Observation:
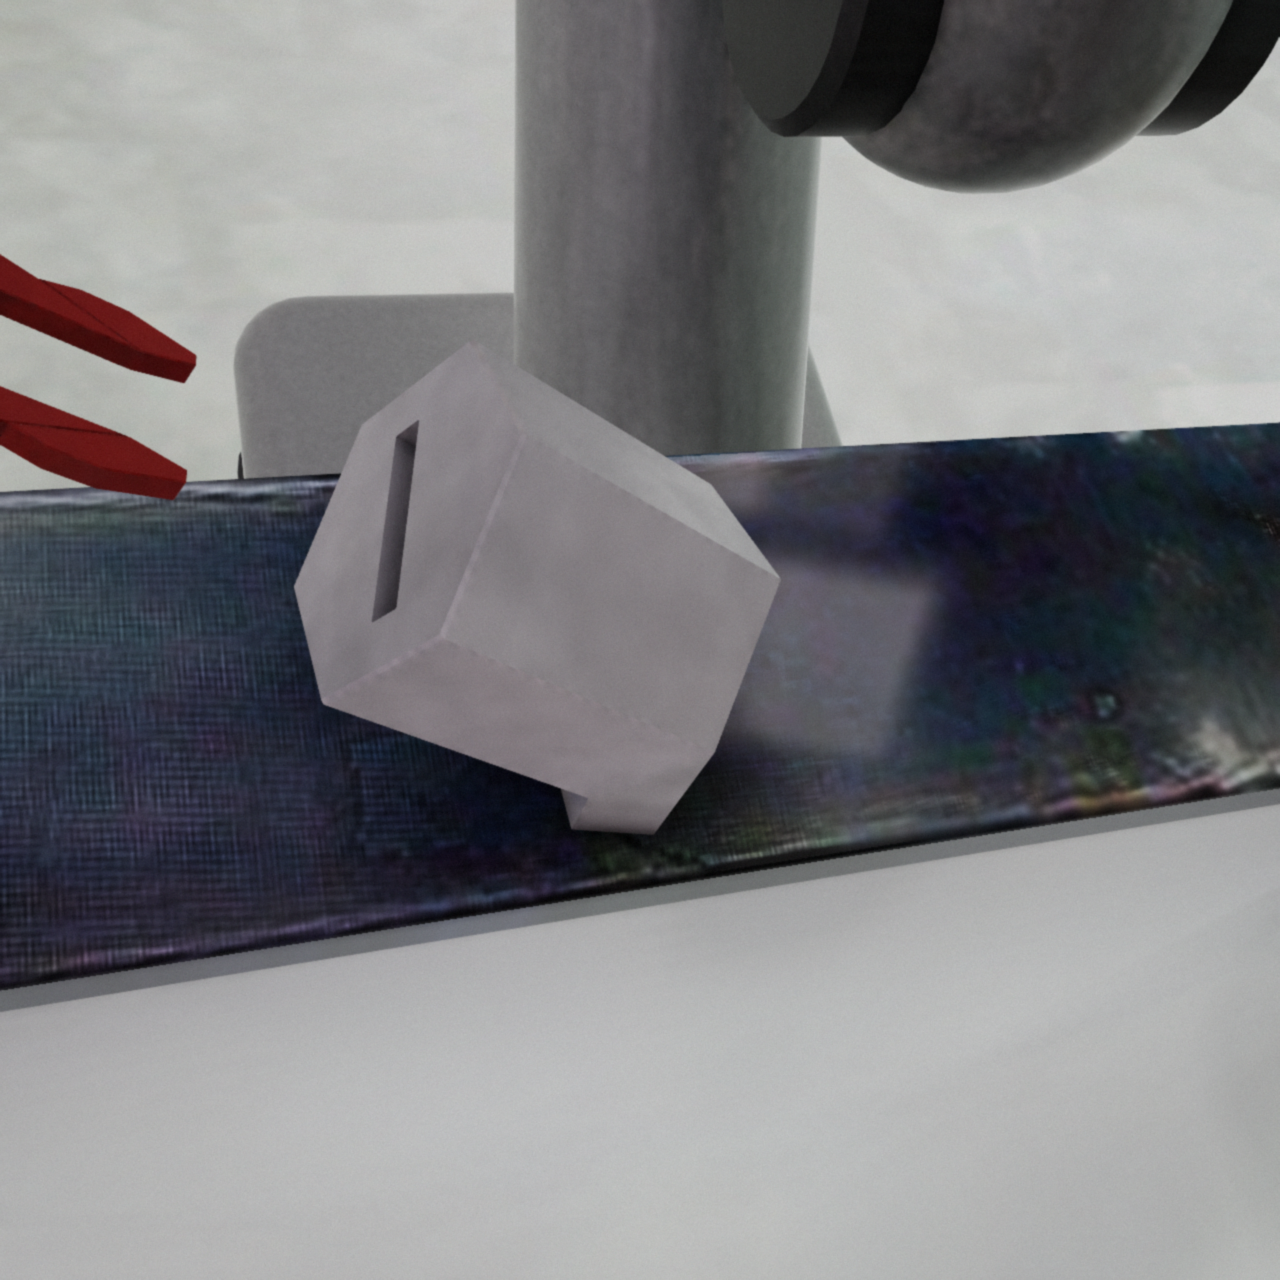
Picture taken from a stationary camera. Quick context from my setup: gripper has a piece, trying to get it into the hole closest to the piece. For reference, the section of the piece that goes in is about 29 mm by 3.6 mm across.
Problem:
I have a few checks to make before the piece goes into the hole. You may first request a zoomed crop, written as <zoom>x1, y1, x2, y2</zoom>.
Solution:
<zoom>0, 230, 580, 810</zoom>
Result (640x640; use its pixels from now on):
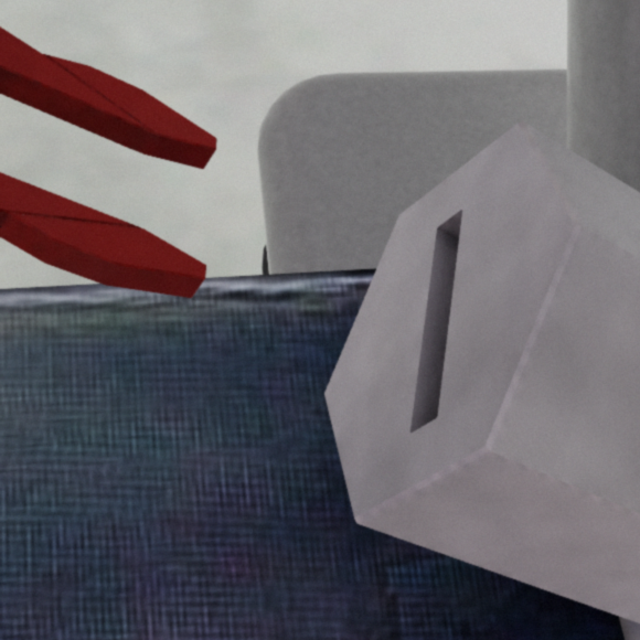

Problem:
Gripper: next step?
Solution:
Tilt the piece's rear end 3° toward the top of the picture and 2° toward the viewer, pivoting on its leading end. Twist it 15° clockwise, as seen from its rear end. Move the piece 0.9 mm toward the top of the picture. Then slide it straight in.
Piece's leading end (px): (205, 215)
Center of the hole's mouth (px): (437, 317)
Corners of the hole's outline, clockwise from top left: (437, 227), (462, 208), (437, 417), (409, 433)
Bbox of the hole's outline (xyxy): [409, 208, 462, 433]
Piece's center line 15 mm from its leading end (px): (68, 159)
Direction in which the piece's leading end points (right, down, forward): [0.76, 0.30, 0.58]
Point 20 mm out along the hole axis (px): (295, 249)
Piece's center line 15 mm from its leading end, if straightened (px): (72, 152)
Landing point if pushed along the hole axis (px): (435, 324)
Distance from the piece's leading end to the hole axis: 0.9 mm
